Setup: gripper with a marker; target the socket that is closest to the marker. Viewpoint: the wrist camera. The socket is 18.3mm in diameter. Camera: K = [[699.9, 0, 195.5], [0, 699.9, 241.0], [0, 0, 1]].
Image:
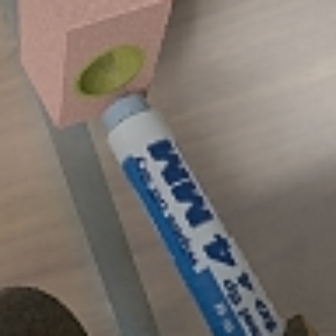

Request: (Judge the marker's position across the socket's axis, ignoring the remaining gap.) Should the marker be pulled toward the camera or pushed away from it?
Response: pulled
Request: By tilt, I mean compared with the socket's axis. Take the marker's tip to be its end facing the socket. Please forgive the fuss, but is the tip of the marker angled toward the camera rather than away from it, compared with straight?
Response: Yes
